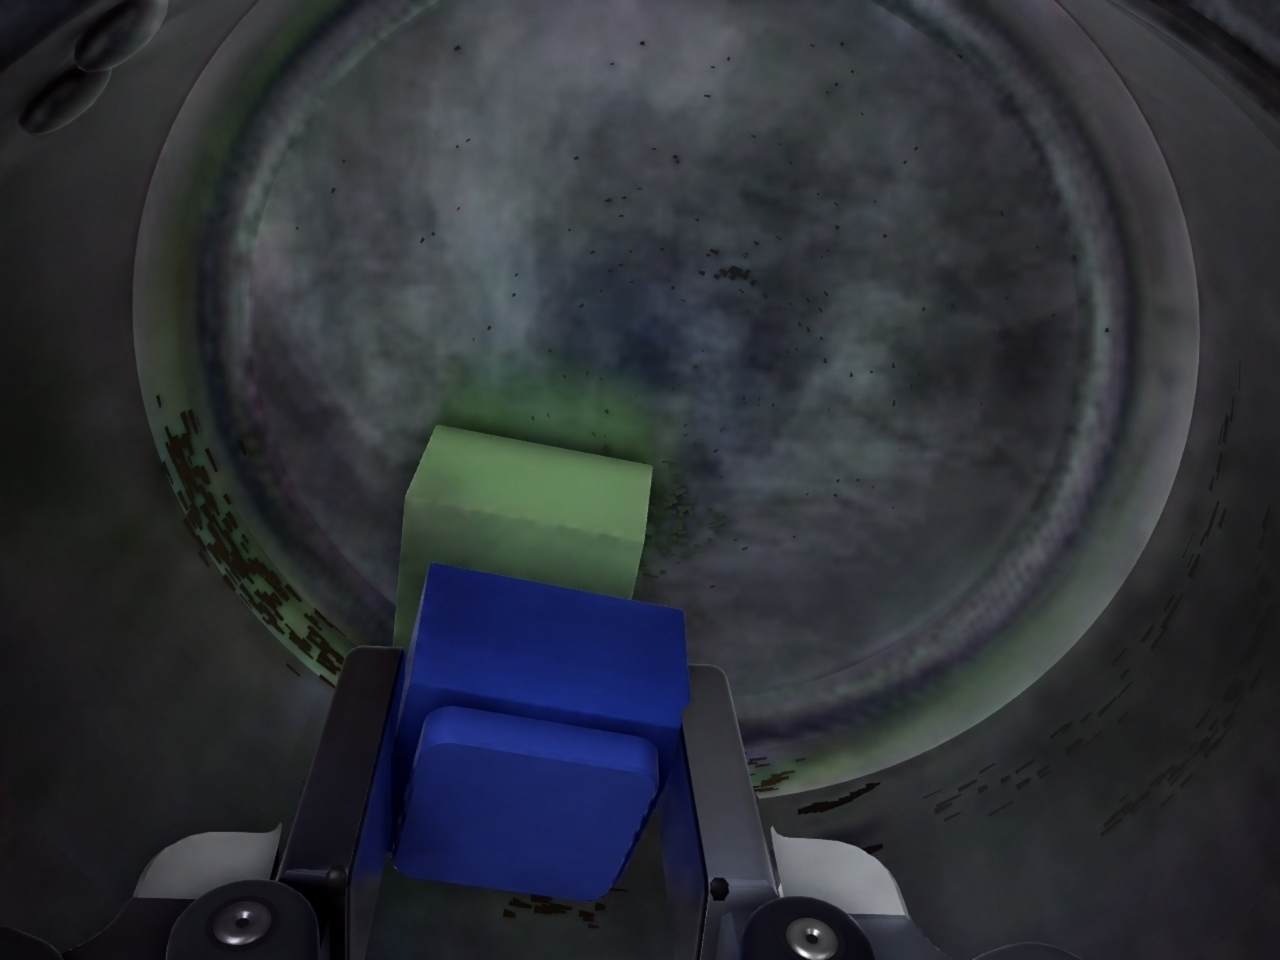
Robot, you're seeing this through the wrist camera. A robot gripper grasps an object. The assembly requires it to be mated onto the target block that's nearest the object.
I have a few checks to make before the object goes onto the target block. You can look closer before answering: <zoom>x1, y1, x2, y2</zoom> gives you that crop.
<zoom>240, 390, 770, 920</zoom>
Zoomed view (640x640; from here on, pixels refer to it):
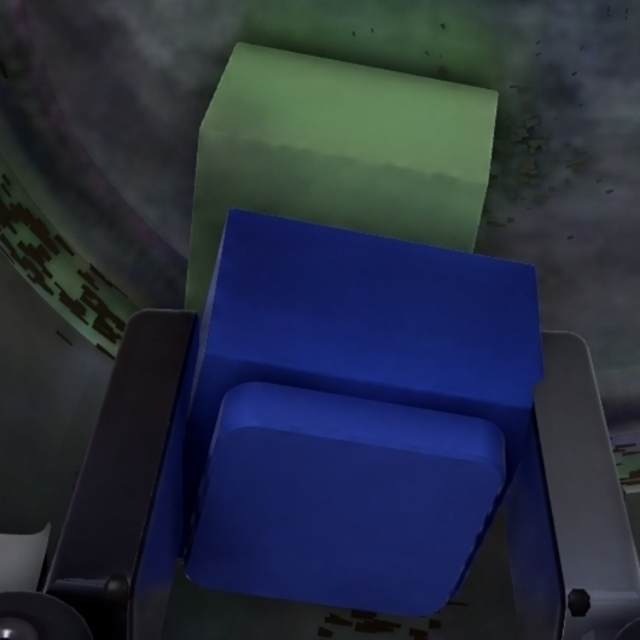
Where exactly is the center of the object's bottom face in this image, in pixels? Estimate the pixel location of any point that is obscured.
(351, 338)
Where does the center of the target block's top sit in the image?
(326, 269)
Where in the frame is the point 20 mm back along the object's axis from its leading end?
(341, 496)
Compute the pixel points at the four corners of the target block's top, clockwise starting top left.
(197, 126), (491, 180), (442, 397), (177, 349)
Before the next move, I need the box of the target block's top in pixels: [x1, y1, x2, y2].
[177, 126, 491, 397]
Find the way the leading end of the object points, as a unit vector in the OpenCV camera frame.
[-0.02, -0.63, 0.78]
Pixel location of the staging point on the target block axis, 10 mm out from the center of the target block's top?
(312, 326)
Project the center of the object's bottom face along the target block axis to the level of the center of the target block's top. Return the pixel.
(365, 274)
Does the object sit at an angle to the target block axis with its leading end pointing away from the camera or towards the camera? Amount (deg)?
towards, 6°
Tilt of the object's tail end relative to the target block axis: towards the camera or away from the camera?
away
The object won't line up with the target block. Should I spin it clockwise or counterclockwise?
Spin it 6° counterclockwise.
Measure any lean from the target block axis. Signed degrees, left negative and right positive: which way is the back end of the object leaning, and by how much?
+6°
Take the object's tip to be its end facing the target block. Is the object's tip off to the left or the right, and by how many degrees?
The left, 6°
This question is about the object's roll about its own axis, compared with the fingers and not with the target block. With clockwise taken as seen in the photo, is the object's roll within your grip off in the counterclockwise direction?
No
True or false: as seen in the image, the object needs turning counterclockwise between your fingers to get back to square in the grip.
True
